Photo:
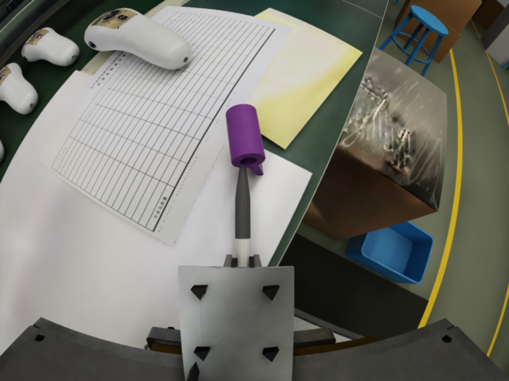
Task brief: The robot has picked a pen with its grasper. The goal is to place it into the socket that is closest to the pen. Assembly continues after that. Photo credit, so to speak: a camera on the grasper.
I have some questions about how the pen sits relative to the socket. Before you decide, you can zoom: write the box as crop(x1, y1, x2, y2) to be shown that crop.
crop(200, 130, 300, 230)
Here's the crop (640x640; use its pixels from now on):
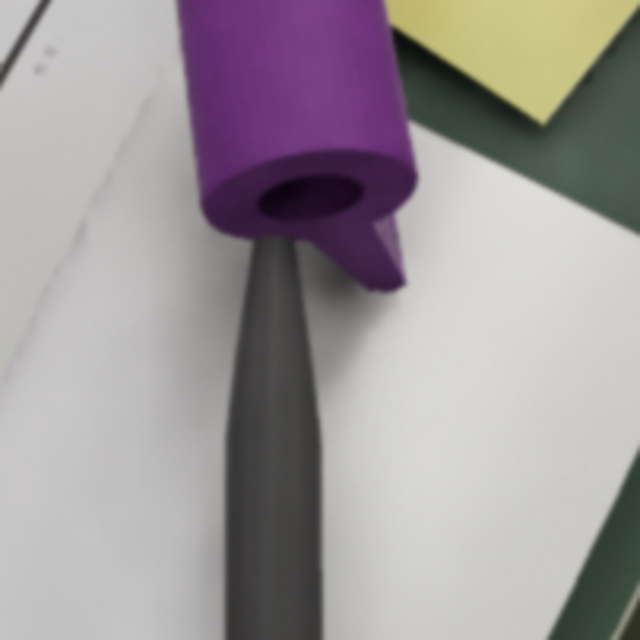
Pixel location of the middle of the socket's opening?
[310, 198]
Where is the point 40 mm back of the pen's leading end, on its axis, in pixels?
[273, 606]
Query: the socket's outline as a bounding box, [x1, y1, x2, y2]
[256, 174, 364, 221]
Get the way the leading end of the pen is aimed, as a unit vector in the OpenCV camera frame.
[0.00, -1.00, 0.08]
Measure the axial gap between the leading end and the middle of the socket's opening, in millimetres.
3 mm
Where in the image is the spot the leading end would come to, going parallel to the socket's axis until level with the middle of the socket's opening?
[269, 211]
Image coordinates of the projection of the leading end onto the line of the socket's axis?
[314, 224]
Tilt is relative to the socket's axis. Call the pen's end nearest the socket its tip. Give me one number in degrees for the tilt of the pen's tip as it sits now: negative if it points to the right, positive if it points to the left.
-9°
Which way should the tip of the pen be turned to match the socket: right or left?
Left
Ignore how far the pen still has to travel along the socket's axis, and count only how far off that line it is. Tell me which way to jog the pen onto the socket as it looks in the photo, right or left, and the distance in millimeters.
Right, 5 millimeters
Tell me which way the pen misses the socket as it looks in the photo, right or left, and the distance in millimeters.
Left, 5 millimeters
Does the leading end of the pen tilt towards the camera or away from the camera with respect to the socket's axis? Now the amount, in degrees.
Towards, 12°
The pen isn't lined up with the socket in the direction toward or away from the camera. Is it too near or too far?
Too far
